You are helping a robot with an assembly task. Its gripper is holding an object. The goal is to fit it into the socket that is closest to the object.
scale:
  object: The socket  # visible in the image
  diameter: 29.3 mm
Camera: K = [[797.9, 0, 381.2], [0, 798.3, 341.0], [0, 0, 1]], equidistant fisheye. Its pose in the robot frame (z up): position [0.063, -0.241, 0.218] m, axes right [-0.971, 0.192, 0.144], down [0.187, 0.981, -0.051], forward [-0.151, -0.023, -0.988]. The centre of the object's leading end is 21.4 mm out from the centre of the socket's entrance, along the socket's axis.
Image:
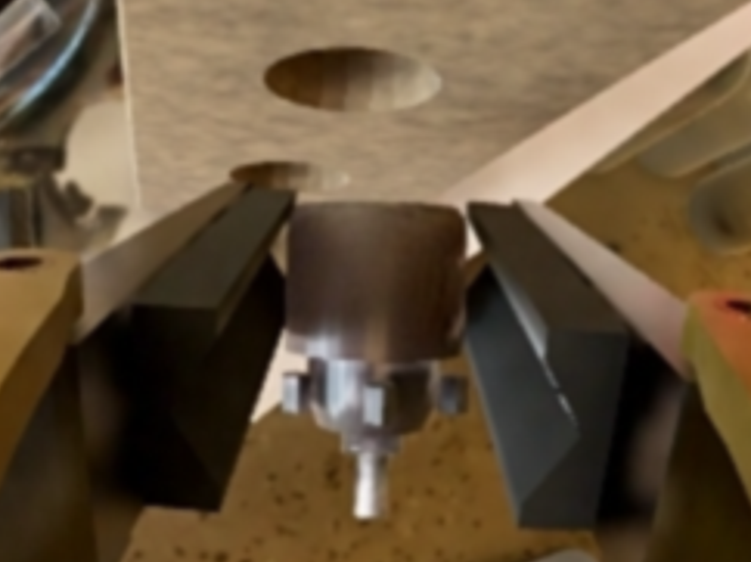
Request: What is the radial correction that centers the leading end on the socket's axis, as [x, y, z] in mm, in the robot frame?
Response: [4.7, -1.1, -1.0]
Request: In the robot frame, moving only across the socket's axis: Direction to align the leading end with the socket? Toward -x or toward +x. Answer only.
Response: +x
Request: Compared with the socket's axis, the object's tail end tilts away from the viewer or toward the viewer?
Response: Away
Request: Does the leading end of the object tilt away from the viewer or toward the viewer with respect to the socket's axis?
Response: Toward
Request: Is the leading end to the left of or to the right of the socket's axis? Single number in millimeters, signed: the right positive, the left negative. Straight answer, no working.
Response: +4.9
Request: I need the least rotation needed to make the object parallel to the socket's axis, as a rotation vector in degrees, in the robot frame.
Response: [9, -2, -1]
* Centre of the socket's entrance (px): [351, 83]
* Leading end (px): [378, 206]
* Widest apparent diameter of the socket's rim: 177 px
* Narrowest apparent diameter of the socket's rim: 64 px
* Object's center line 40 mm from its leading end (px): [372, 452]
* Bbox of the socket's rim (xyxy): [263, 47, 440, 112]
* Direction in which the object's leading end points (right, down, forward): [0.02, -0.99, -0.10]
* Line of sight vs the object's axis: 86°
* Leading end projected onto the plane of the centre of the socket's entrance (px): [381, 82]
